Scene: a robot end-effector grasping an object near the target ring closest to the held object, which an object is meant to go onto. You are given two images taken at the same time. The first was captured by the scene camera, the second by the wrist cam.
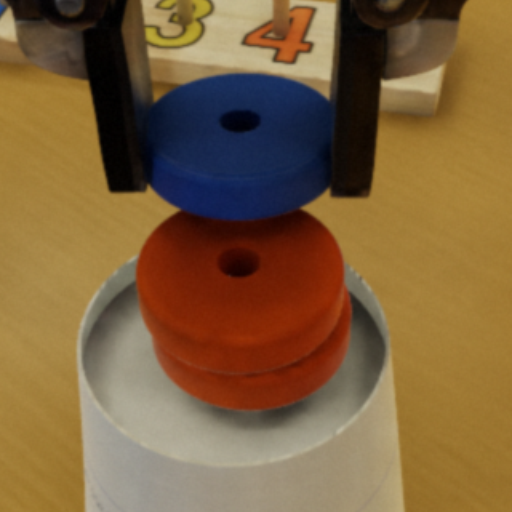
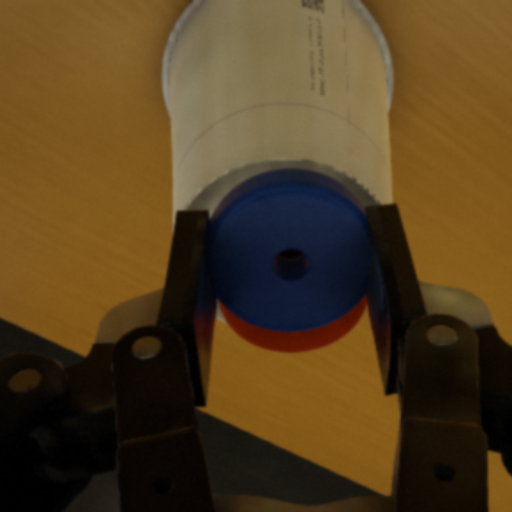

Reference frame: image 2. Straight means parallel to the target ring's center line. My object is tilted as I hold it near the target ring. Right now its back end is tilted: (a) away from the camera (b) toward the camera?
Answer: b
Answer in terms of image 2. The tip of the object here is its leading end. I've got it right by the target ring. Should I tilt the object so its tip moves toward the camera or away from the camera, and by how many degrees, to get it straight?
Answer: Tip toward the camera, 6°
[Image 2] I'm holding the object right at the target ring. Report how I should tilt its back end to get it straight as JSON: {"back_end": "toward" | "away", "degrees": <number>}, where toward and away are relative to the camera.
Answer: {"back_end": "away", "degrees": 6}
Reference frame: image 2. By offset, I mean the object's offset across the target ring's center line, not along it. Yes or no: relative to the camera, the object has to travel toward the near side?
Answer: No
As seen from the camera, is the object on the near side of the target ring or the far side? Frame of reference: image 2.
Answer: near
